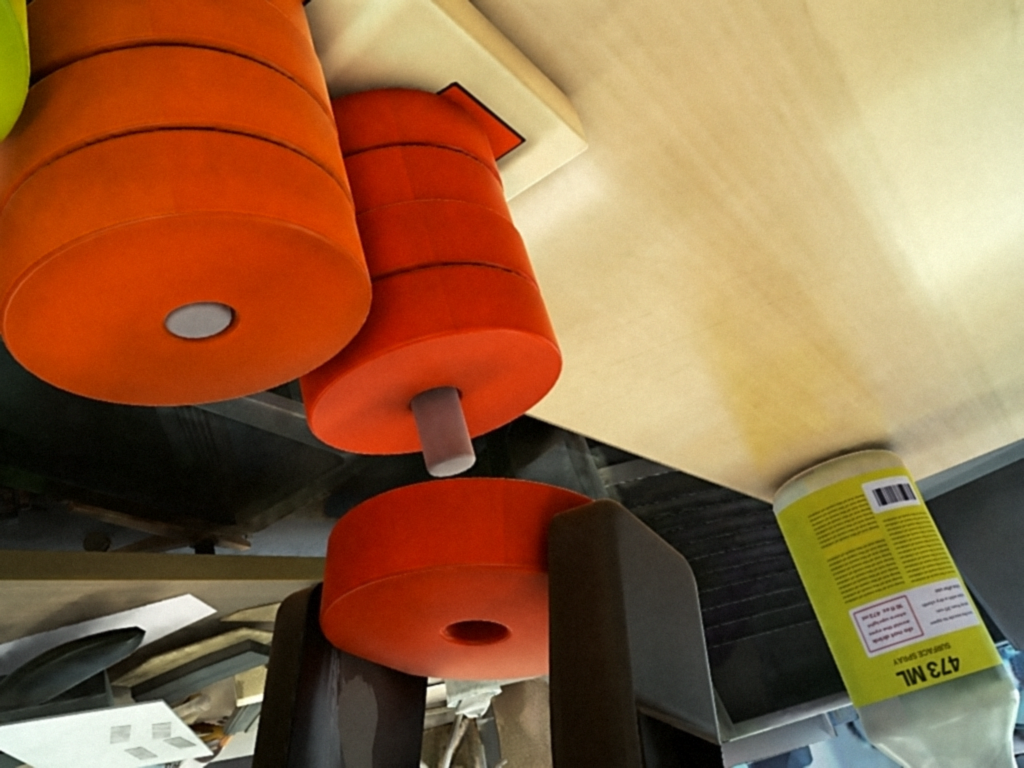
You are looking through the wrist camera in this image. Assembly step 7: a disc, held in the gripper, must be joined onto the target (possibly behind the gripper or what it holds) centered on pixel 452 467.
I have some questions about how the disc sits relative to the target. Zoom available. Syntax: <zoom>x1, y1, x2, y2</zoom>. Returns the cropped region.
<zoom>270, 250, 770, 750</zoom>
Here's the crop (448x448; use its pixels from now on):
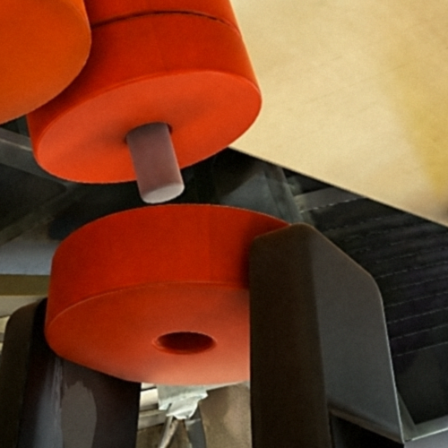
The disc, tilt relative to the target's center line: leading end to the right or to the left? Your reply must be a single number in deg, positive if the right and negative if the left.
+14.1
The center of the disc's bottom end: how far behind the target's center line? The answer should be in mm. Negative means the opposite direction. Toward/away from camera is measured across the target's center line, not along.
-8.6
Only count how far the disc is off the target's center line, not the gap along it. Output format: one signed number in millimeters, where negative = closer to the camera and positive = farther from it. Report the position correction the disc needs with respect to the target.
8.6
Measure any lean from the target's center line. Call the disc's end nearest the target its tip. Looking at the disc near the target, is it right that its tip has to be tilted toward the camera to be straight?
Yes
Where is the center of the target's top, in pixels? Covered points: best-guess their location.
[163, 194]
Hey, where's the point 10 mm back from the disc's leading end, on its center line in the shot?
[188, 340]
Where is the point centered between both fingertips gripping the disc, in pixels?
[186, 285]
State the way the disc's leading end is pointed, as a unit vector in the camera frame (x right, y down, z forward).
[-0.01, -0.82, 0.58]
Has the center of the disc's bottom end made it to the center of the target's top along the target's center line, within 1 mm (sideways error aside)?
no
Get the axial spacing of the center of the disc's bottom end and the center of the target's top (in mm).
14.6 mm
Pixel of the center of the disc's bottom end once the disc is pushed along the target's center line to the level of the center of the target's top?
[163, 173]
